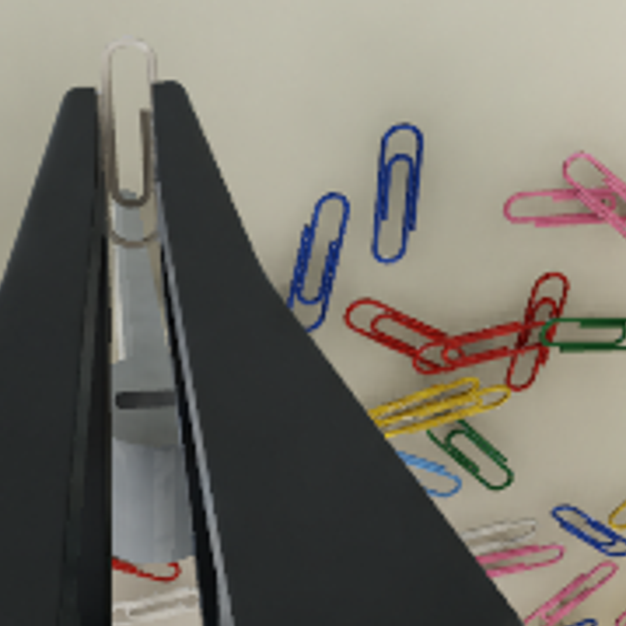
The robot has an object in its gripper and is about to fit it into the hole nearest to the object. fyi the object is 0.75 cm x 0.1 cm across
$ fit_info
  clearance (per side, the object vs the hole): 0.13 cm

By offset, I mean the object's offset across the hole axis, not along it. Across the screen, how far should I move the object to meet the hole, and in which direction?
2.1 mm to the right
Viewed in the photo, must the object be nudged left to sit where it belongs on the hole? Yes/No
No
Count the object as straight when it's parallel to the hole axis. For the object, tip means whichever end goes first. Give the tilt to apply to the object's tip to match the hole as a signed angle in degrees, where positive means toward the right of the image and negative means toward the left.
-3°
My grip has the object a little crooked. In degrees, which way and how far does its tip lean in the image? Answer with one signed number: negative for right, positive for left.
-3°
